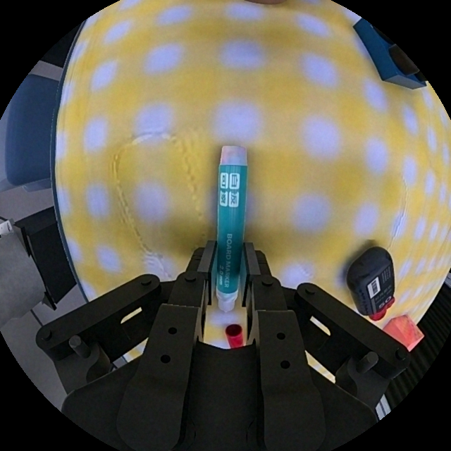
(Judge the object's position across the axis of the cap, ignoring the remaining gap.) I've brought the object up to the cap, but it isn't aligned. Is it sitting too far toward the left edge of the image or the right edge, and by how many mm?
The left edge, 2.9 mm
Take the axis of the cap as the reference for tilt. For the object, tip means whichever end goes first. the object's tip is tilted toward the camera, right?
no
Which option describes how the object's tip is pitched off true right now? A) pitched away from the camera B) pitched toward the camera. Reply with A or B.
A
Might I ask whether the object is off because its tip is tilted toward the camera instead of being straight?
No
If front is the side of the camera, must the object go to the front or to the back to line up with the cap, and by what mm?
To the back, 2.2 mm.
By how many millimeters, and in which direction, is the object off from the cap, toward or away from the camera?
2.2 mm toward the camera
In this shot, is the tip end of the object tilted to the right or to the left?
It's tilted to the left.
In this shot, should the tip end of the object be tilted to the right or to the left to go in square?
It should be tilted to the right.
